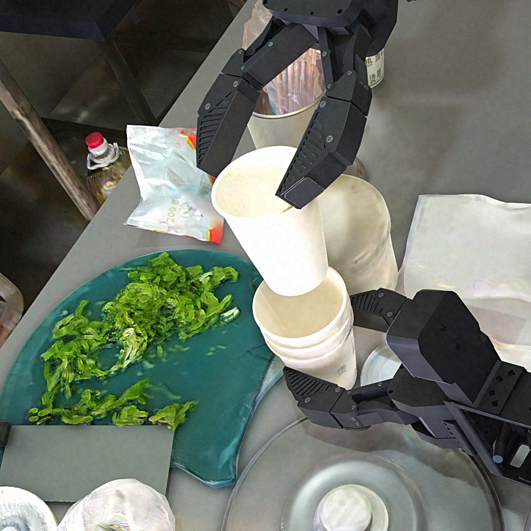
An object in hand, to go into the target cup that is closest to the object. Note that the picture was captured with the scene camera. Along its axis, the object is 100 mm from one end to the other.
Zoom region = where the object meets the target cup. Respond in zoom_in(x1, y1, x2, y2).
zoom_in(160, 110, 420, 370)
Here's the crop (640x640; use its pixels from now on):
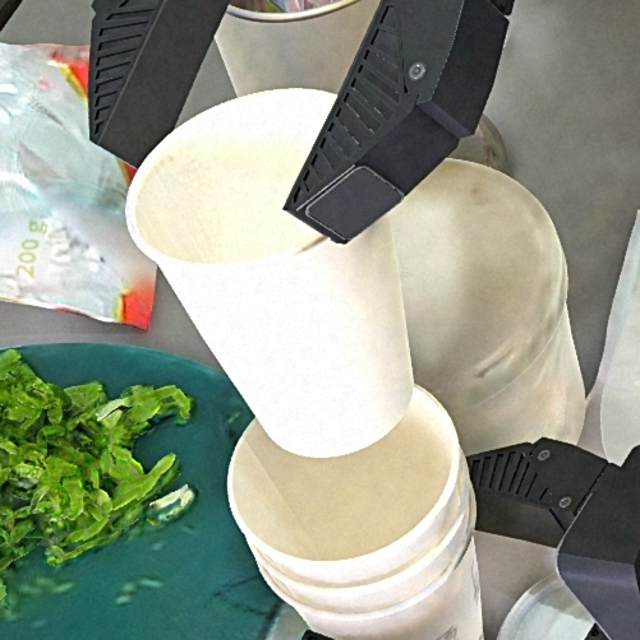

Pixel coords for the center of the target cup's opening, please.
(341, 464)

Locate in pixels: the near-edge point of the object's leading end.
(360, 450)

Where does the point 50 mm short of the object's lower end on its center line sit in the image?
(297, 292)

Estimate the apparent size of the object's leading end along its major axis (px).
158 px

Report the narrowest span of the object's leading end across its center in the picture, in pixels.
111 px

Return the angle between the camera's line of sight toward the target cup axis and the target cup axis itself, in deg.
37 degrees

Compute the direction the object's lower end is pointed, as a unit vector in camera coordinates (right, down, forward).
[0.28, 0.67, 0.69]

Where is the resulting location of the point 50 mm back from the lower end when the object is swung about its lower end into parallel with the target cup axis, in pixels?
(298, 304)

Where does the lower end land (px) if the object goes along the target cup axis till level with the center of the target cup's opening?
(350, 429)

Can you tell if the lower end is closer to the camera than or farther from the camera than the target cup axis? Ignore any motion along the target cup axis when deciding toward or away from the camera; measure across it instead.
Farther

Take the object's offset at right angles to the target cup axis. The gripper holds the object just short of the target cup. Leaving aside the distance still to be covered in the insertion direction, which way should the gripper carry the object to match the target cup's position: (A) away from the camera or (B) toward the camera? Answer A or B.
B

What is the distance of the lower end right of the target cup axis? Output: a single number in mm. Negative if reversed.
+7.5

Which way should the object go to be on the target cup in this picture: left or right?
left

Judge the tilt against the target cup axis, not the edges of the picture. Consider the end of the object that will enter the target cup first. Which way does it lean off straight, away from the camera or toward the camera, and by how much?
Toward the camera, 6°

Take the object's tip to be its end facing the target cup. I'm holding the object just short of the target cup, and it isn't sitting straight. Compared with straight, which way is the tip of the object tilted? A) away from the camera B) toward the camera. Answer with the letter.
B
